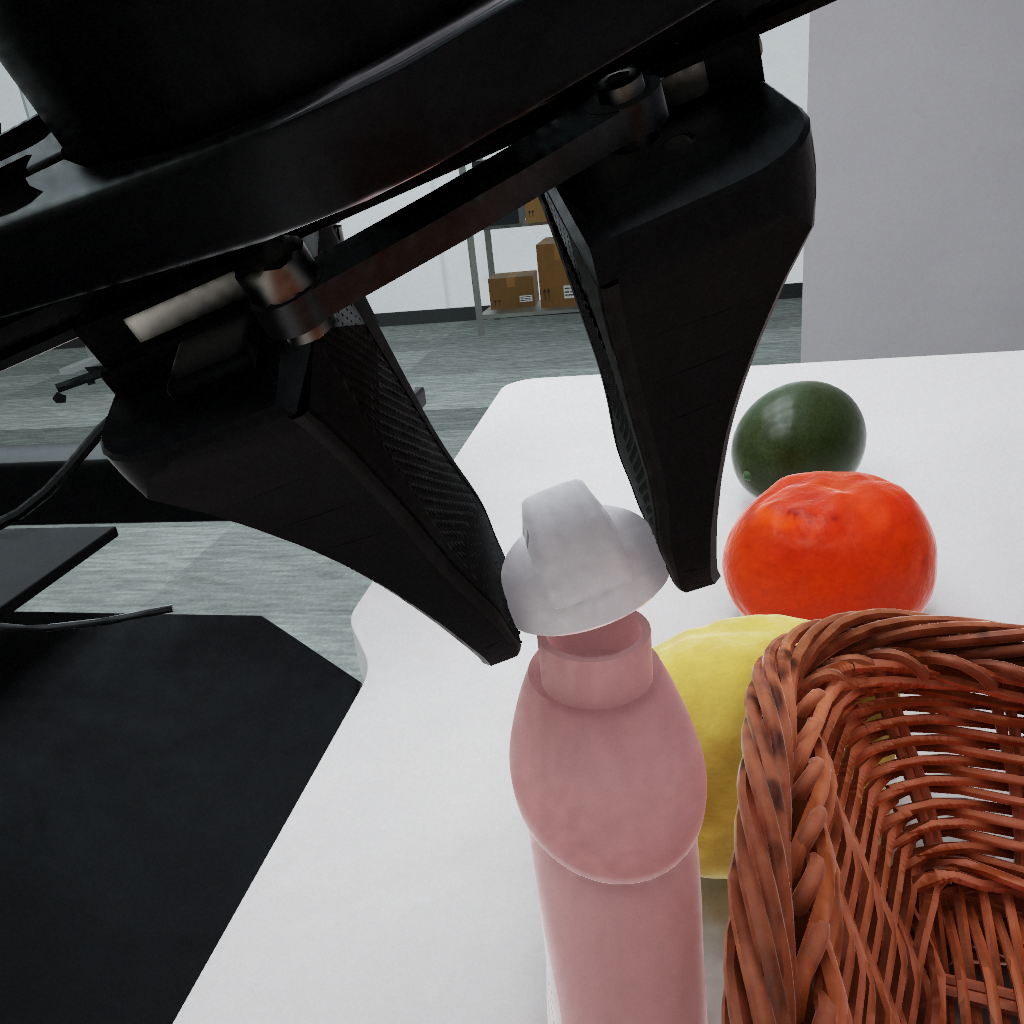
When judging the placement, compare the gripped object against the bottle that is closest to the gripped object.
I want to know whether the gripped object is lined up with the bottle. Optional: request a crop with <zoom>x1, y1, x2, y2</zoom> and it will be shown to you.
<zoom>420, 470, 700, 750</zoom>
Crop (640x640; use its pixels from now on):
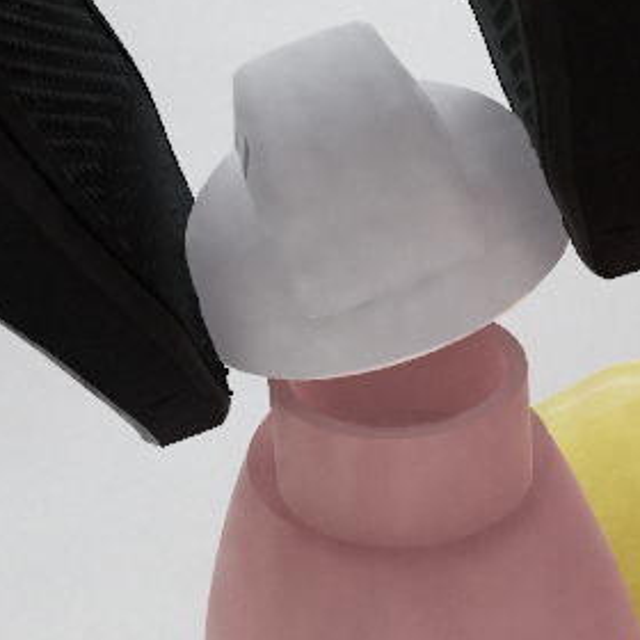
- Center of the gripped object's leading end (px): [389, 283]
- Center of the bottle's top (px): [396, 366]
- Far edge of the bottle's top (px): [391, 302]
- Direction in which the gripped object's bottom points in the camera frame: [0.34, 0.89, 0.29]
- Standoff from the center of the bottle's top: 5 mm
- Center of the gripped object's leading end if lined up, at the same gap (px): [391, 310]
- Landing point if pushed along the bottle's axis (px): [393, 338]
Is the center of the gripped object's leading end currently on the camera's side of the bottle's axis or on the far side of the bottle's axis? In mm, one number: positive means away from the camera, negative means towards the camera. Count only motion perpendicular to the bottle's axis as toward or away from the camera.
4
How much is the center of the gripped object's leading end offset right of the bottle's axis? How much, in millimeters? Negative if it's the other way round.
0
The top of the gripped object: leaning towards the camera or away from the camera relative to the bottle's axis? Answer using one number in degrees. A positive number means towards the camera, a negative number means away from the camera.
-4.1
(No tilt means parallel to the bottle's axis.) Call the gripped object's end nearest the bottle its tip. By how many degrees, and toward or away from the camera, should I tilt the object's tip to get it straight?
4.1 degrees, away from the camera.
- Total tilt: 15.0°
